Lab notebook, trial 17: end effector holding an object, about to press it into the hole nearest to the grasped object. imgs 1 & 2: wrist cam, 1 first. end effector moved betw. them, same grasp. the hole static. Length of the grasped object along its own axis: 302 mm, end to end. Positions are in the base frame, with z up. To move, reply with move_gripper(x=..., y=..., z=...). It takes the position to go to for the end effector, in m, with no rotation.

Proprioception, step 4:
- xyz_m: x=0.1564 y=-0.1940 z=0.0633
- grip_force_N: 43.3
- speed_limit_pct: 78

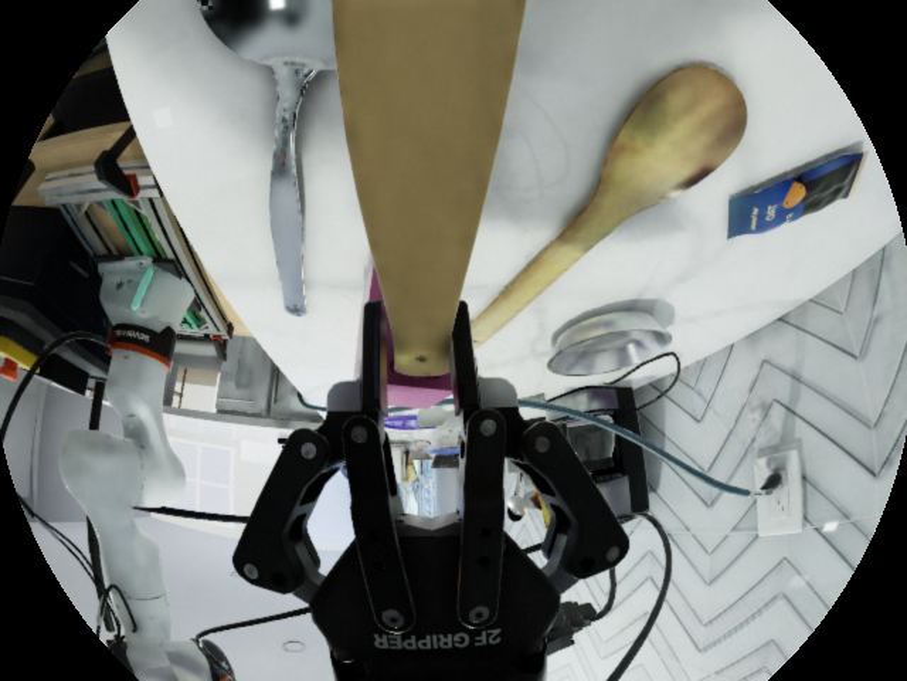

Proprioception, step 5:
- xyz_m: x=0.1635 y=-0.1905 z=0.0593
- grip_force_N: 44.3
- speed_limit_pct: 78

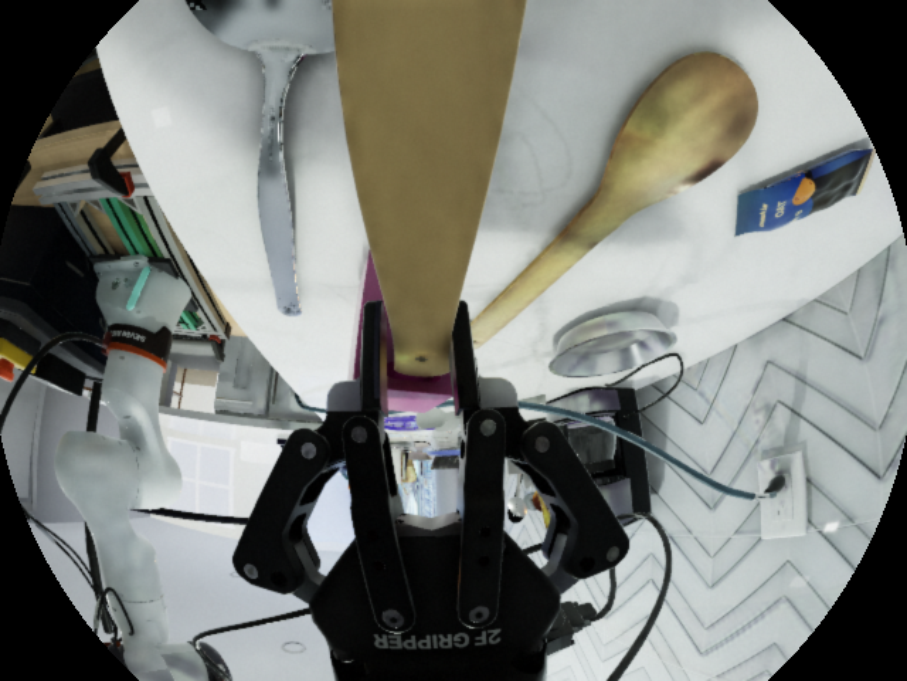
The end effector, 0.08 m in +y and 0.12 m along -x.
move_gripper(x=0.0435, y=-0.1105, z=0.0593)
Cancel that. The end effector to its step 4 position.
move_gripper(x=0.1564, y=-0.1940, z=0.0633)
